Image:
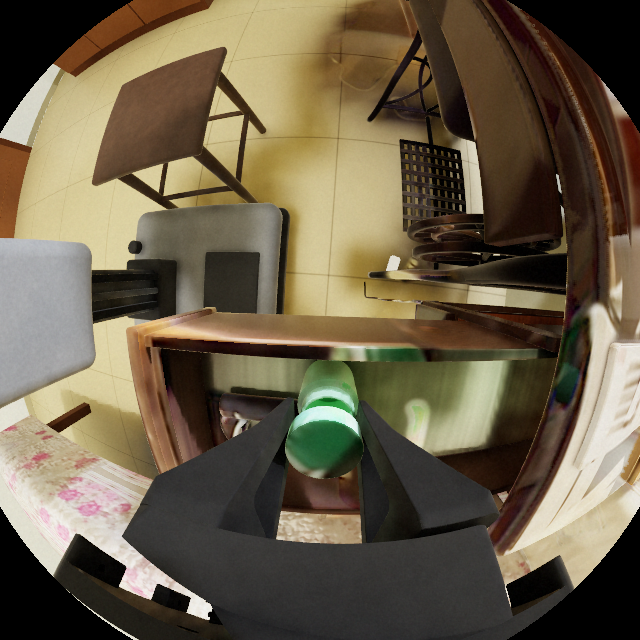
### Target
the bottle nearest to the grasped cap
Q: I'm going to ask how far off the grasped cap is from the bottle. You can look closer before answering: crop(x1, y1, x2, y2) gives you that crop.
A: crop(270, 370, 370, 470)
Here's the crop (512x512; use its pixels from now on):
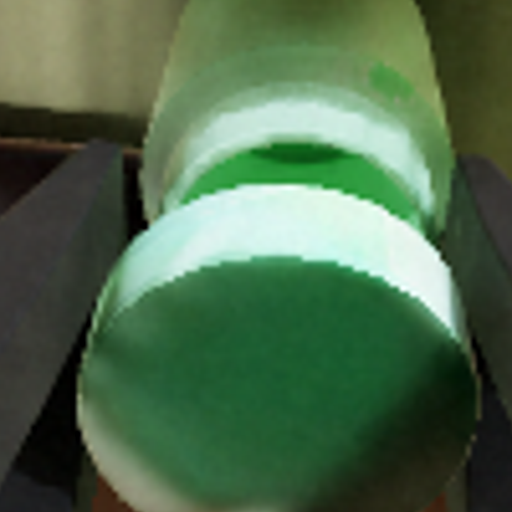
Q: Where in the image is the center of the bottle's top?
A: (295, 258)
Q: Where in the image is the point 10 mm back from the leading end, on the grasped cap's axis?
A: (278, 414)
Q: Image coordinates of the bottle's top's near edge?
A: (300, 128)
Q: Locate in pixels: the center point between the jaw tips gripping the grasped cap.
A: (286, 202)
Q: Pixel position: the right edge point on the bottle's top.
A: (441, 261)
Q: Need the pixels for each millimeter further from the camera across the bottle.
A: 9.8
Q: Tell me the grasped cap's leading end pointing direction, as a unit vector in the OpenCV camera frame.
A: [0.03, -0.15, 0.99]
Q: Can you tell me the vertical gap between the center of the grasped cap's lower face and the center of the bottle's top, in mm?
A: 9.4 mm
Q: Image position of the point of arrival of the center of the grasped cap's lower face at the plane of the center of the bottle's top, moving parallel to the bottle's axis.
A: (283, 278)
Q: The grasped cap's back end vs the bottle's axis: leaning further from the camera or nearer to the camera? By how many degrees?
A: 0 degrees
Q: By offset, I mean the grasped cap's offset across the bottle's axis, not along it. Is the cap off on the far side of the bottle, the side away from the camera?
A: Yes
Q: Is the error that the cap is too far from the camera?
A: Yes
